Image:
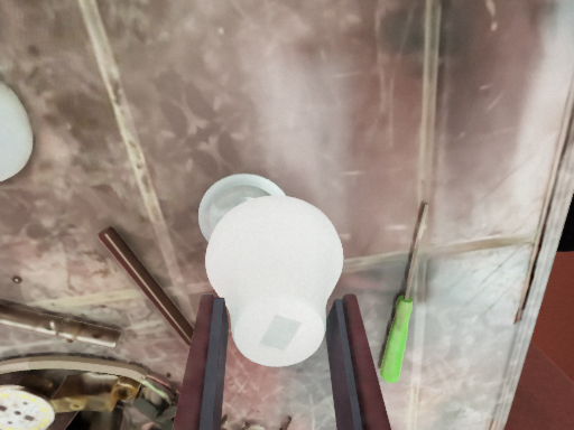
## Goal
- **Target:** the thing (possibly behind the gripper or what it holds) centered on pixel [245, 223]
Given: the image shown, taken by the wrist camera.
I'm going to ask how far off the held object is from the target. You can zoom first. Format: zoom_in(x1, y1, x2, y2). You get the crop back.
zoom_in(150, 140, 400, 390)
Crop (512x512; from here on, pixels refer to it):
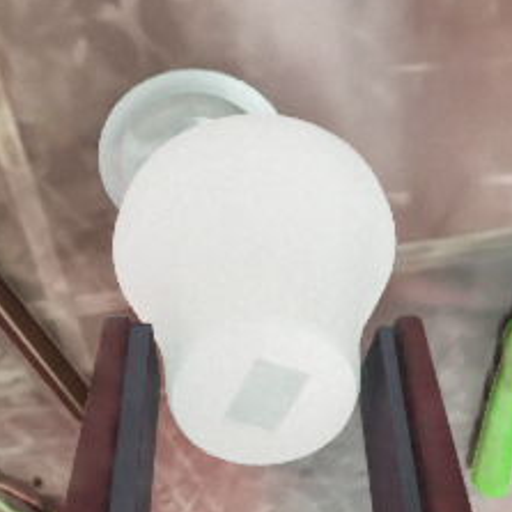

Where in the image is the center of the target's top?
(194,171)

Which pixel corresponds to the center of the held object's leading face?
(255,235)

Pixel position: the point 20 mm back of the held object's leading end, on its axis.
(258,291)

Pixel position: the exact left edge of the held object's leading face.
(120,230)

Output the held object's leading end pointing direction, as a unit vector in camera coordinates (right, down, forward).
[-0.07, -0.42, 0.91]

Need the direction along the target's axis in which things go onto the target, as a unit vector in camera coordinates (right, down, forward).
[-0.06, -0.40, 0.92]

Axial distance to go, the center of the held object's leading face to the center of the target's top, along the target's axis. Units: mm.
29.8 mm

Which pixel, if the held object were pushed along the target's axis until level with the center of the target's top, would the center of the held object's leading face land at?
(252,176)

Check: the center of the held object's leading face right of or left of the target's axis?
Right

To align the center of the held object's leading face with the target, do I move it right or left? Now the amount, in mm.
Left, 14.8 mm

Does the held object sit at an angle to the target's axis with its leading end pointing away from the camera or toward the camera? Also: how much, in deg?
Toward, 1°
